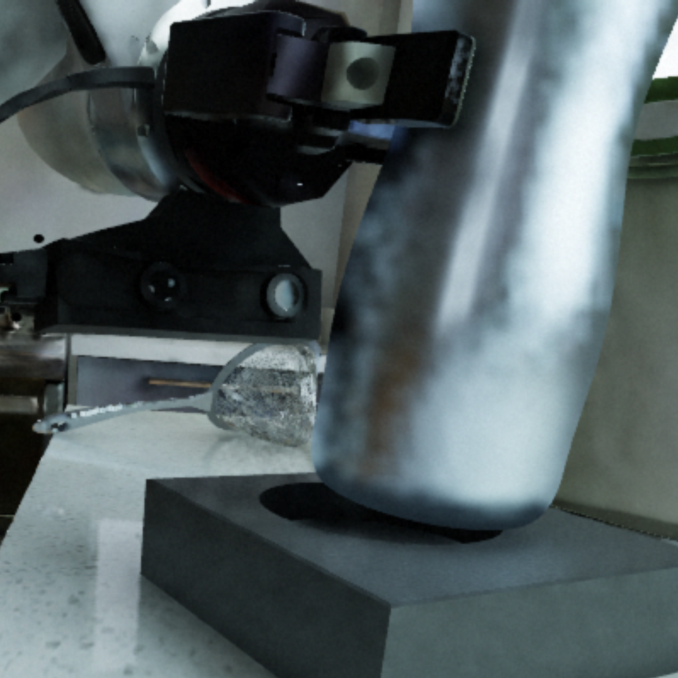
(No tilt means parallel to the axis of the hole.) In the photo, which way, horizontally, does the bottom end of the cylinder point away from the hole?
Left
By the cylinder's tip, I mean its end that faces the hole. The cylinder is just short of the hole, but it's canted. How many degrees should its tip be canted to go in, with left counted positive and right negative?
-4°
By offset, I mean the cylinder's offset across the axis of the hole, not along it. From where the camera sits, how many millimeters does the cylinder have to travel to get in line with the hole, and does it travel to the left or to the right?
14.3 mm, to the left
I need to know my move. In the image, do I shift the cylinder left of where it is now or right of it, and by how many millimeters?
Left of it, 14.3 mm
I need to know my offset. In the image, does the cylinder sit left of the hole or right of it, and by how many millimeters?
Right of it, 14.3 mm
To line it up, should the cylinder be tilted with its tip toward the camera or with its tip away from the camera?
Tilt it 4° with its tip toward the camera.
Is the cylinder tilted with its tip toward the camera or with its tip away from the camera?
It's tilted 4° with its tip away from the camera.
